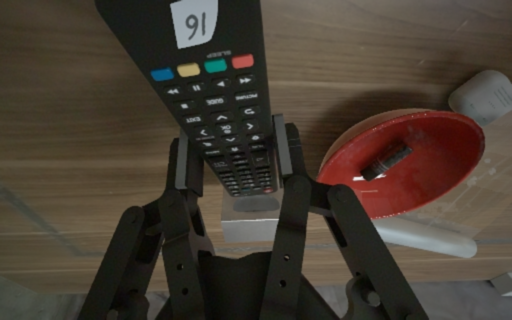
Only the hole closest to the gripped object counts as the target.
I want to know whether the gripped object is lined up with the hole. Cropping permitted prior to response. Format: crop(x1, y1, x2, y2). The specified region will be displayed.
crop(70, 0, 350, 280)
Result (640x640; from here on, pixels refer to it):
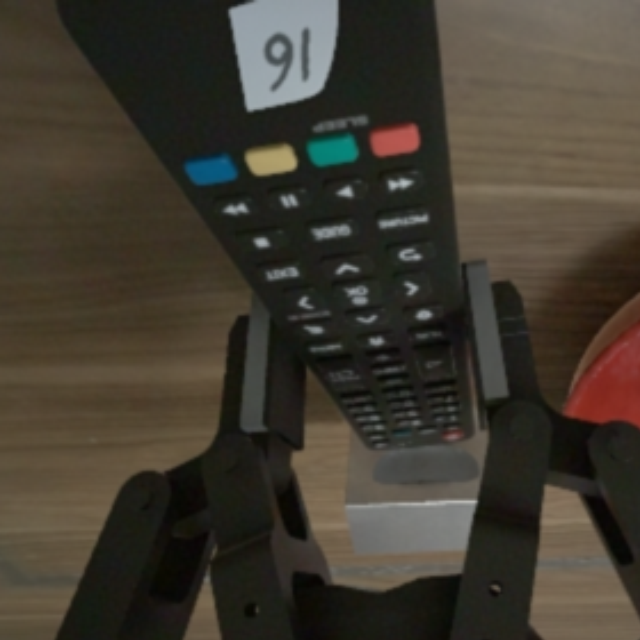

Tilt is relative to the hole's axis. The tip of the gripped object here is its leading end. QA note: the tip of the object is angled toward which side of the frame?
Right

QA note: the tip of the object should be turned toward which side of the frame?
Left

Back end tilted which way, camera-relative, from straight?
Toward the camera.

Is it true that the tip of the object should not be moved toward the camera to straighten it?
No
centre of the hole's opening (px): (425, 464)
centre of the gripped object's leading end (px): (421, 433)
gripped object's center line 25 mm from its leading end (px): (412, 407)
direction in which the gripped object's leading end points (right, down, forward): [0.13, 0.50, 0.86]
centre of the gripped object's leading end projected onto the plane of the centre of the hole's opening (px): (421, 464)
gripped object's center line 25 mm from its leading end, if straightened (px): (420, 391)
